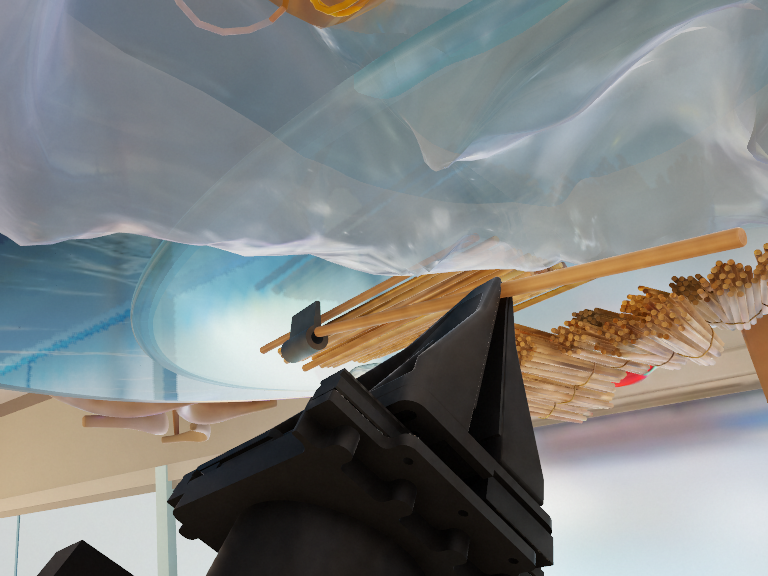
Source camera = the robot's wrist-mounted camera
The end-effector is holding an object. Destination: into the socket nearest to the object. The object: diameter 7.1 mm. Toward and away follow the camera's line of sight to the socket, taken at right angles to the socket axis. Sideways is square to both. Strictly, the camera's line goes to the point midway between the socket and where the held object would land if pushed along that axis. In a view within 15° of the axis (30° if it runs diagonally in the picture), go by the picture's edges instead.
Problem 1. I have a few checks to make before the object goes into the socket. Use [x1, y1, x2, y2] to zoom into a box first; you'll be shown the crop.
[270, 290, 370, 390]
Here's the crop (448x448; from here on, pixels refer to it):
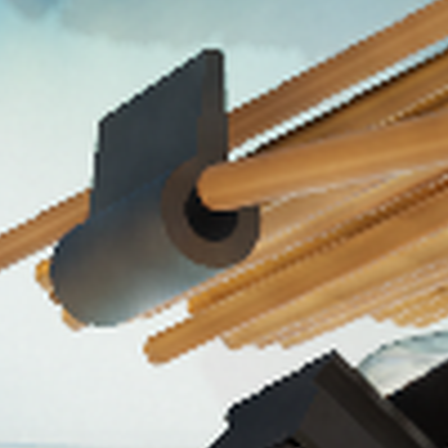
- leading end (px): [218, 187]
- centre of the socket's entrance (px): [211, 212]
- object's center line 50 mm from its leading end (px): [369, 153]
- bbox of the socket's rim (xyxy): [185, 183, 238, 241]
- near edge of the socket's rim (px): [189, 225]
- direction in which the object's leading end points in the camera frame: [-0.51, 0.17, 0.84]
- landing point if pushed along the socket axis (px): [194, 201]
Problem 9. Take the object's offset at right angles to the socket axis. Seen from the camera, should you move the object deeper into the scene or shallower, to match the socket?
Deeper
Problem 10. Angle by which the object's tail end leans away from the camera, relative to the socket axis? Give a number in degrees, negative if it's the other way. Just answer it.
-10.5
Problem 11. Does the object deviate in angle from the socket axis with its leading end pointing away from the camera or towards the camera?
away
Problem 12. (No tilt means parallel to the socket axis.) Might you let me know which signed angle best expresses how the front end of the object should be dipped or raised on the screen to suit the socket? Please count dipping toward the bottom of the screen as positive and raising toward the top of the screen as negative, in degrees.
+6.9°
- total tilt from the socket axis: 12.6 deg
